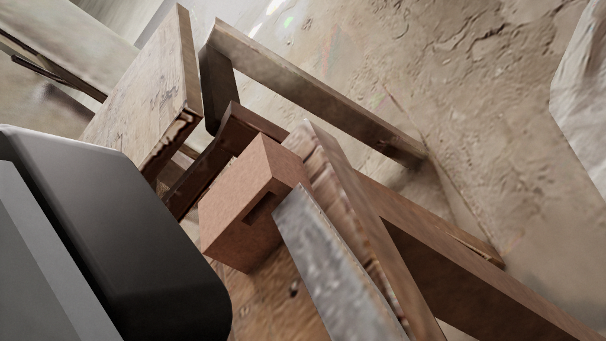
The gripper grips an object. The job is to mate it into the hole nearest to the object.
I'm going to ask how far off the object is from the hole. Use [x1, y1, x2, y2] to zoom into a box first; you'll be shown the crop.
[160, 120, 360, 320]
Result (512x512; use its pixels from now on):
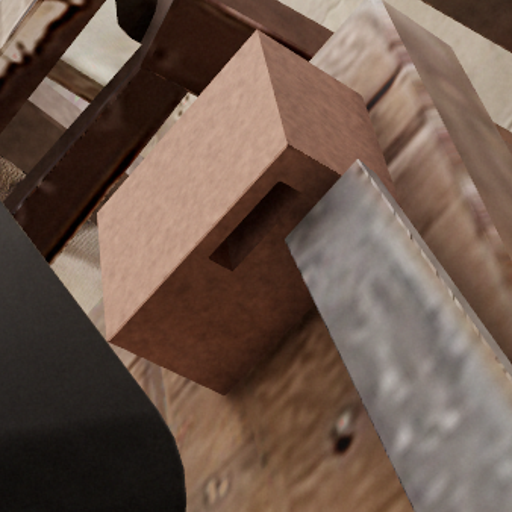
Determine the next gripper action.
Swing the object's tail end 7° left and 7° away from the camera, pivoting on its leading end. Roll it 8° counterclockwise, as seen from its tail end. Shift the object 14.4 mm left and 3.2 mm away from the camera. Then slide it straight in.
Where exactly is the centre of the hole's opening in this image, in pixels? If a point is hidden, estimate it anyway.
(255, 226)
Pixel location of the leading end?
(330, 202)
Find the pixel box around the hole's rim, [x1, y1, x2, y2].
[207, 180, 304, 271]
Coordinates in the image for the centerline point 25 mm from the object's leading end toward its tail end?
(370, 272)
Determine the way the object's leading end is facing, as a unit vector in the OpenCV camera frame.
[-0.29, -0.43, 0.85]
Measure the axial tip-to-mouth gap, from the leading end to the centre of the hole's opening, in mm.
2.6
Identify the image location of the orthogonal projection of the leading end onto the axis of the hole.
(257, 235)
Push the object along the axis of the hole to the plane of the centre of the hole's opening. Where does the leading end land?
(327, 194)
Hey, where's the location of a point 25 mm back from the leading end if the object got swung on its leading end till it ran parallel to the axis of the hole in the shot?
(355, 291)
